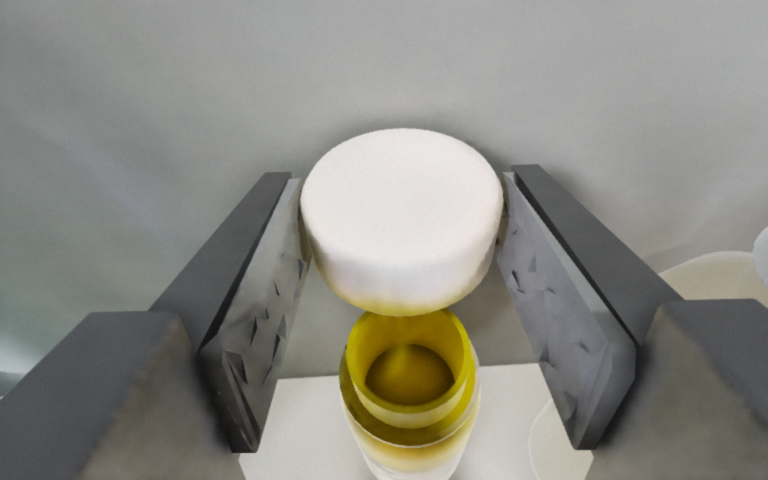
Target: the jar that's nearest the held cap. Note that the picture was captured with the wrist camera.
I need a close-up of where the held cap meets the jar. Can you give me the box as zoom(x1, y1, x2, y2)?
zoom(190, 60, 610, 480)
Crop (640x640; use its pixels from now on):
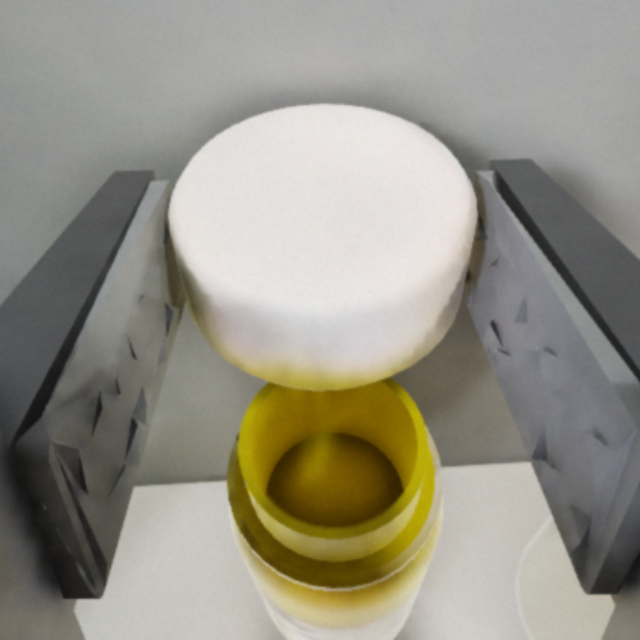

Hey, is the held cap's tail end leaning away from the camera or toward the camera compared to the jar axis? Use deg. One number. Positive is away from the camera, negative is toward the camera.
2

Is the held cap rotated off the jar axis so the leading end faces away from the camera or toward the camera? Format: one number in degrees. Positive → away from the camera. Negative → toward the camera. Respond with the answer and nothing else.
-2

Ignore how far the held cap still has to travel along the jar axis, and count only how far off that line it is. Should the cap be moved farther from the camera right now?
No

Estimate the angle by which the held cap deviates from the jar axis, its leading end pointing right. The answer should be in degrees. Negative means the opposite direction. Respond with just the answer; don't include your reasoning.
-1

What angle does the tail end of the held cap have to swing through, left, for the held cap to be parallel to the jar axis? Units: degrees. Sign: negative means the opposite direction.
1
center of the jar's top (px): (332, 439)
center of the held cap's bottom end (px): (322, 278)
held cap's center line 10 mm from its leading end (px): (321, 215)
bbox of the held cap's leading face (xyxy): [187, 190, 460, 396]
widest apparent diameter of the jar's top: 190 px
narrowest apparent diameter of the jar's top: 179 px
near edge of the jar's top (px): (336, 539)
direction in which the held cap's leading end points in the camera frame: [0.04, 0.66, 0.75]
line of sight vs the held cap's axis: 41°
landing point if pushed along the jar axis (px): (327, 379)
